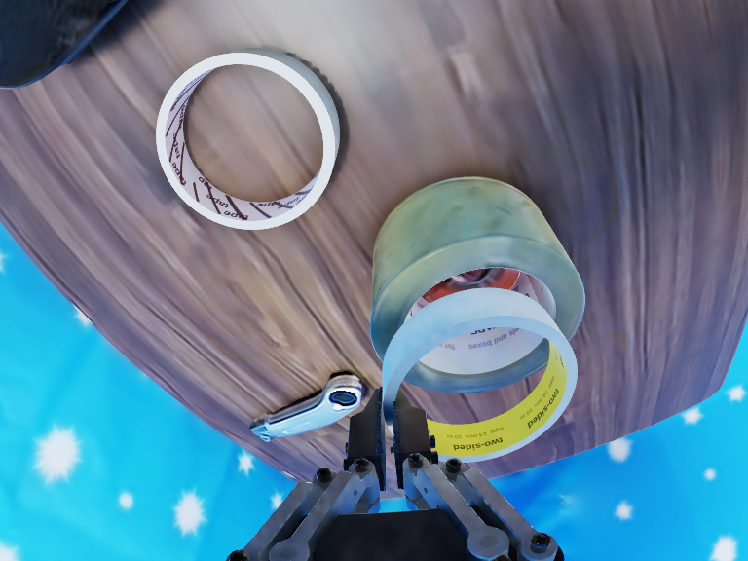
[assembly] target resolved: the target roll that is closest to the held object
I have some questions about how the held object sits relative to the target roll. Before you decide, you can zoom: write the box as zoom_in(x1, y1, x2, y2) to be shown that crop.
zoom_in(230, 121, 670, 561)
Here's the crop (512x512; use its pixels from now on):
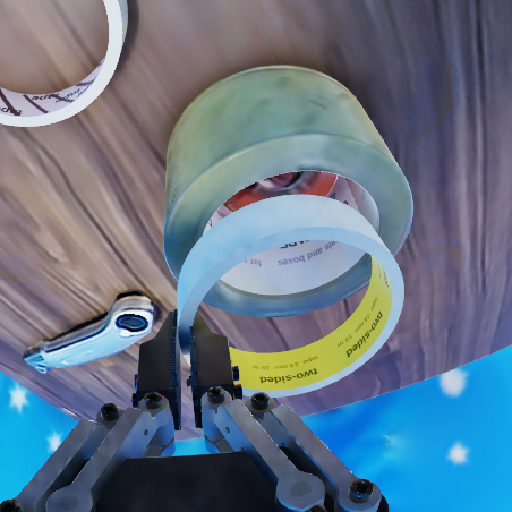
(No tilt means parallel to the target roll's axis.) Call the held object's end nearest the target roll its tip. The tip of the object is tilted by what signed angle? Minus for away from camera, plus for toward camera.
-11.9°
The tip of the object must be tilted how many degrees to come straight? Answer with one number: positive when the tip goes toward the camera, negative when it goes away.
+11.9°
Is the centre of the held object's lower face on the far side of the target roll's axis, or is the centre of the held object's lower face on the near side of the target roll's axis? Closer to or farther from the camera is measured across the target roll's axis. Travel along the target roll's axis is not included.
far side
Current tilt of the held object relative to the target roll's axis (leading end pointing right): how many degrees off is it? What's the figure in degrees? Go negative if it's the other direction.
-5.2
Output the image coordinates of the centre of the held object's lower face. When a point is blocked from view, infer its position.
(284, 289)
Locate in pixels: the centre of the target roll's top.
(292, 245)
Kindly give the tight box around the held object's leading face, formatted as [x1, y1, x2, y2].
[177, 194, 383, 360]
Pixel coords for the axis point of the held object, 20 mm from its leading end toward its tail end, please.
(293, 320)
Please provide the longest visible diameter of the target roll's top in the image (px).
254 px
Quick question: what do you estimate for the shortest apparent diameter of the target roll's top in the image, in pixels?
174 px
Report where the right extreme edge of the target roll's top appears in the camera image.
(413, 215)
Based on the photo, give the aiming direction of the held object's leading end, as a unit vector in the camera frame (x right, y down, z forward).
[0.00, -0.44, 0.90]
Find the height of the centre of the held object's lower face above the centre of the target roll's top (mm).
14 mm
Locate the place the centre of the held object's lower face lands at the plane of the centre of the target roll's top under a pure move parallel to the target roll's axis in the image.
(279, 264)
